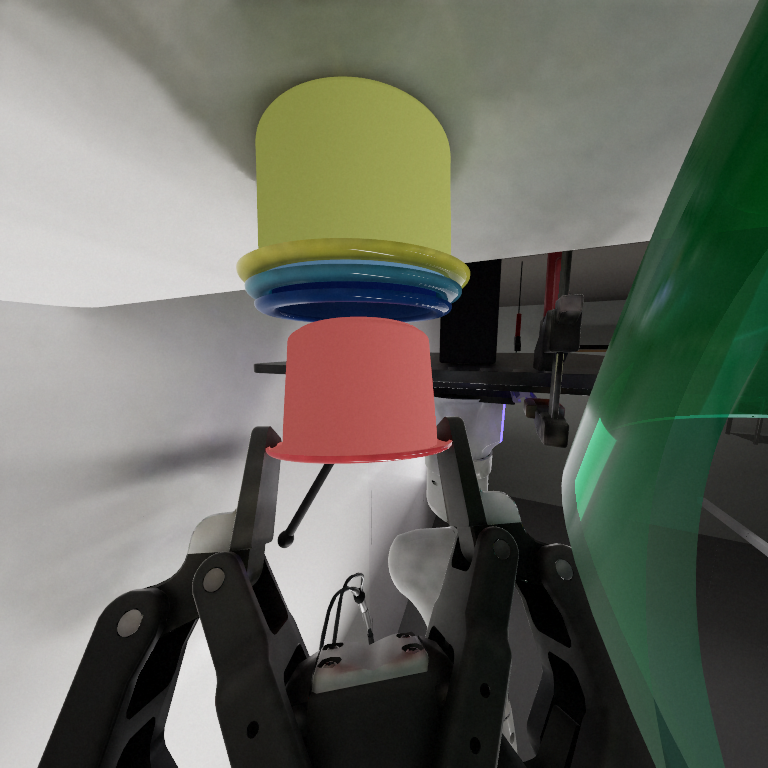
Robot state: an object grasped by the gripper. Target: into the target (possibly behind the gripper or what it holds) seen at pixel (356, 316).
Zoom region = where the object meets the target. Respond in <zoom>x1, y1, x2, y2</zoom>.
<zoom>230, 170, 540, 480</zoom>
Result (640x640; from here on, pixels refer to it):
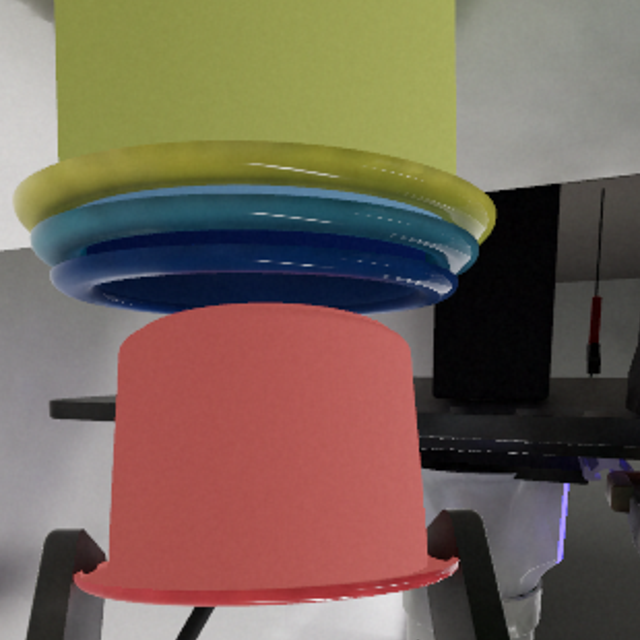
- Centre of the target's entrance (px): [262, 301]
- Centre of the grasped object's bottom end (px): [268, 349]
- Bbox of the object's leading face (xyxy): [125, 298, 403, 379]
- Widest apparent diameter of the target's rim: 333 px
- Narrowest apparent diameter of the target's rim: 42 px
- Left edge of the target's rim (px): [97, 300]
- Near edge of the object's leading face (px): [267, 298]
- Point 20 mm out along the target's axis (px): [263, 404]
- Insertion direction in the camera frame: [0.00, -0.99, -0.14]
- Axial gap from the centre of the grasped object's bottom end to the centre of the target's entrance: 9.1 mm
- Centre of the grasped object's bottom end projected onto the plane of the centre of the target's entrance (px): [267, 302]
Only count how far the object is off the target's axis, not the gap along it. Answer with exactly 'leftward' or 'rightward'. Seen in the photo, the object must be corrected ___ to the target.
leftward
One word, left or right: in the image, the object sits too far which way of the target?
right
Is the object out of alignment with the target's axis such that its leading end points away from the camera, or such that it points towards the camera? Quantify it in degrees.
14° away
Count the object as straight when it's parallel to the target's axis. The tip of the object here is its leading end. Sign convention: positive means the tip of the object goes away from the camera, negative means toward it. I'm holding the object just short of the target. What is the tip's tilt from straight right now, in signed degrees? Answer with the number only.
14
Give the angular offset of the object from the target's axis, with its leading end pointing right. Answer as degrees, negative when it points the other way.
0
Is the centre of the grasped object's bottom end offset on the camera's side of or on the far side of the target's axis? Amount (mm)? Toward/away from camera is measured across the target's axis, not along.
Can't tell exactly from this view: somewhere between 4.0 mm to the camera's side and 10.0 mm to the far side. I'd look again from closer, or from another side.
